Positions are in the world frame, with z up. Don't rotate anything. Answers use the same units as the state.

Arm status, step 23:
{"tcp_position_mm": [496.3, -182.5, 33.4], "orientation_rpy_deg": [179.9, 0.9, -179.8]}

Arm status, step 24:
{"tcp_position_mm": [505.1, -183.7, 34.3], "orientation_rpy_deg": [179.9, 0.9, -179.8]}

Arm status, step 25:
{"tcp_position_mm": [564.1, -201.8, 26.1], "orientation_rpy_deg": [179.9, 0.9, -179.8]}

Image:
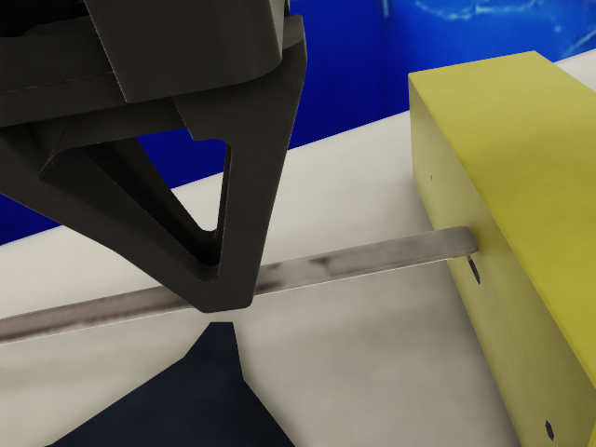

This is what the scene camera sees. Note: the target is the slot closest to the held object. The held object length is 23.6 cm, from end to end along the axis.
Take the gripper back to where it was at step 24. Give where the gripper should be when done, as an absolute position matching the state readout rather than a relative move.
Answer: [505.1, -183.7, 34.3]
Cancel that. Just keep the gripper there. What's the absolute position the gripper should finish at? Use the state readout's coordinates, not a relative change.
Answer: [564.1, -201.8, 26.1]
